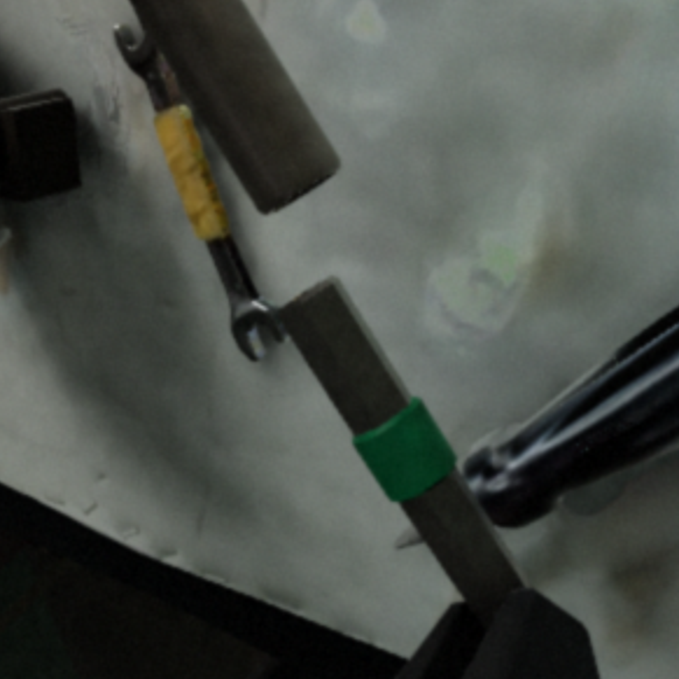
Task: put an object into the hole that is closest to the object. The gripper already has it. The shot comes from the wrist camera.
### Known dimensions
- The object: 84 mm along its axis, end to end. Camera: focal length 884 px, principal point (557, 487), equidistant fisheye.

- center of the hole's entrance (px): (304, 192)
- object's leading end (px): (305, 291)
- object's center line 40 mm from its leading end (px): (470, 550)
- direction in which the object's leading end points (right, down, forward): [-0.48, -0.80, -0.36]
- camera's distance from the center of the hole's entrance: 11.6 cm
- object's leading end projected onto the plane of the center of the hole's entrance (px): (258, 218)
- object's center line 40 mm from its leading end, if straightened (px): (474, 547)
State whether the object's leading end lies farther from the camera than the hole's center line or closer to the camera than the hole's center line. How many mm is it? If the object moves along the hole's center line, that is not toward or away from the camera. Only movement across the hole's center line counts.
Hard to tell from this view: somewhere between 15.0 mm closer and 4.0 mm farther. I'd look again from closer, or from another side.
